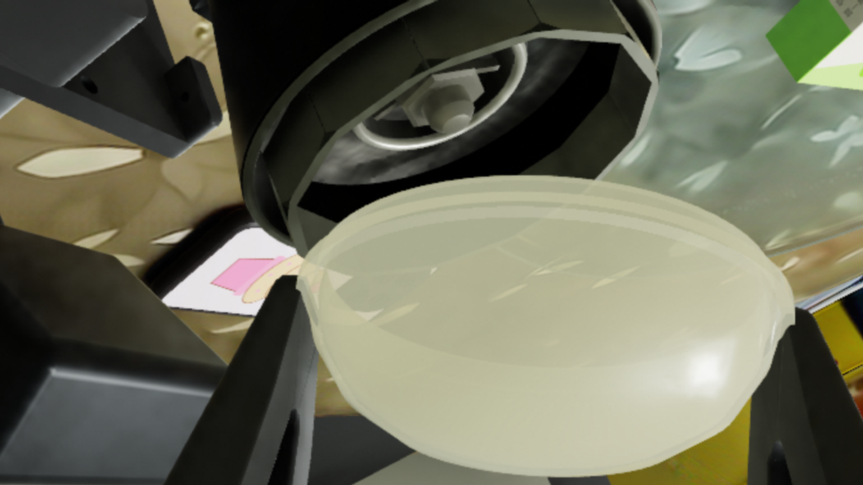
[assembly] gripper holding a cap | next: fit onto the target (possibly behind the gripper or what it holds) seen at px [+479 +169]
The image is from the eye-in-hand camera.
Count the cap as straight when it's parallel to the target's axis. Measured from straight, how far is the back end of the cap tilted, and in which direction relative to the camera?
8°, toward the camera
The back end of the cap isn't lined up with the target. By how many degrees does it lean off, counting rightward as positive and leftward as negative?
-26°
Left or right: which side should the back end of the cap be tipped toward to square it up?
Right
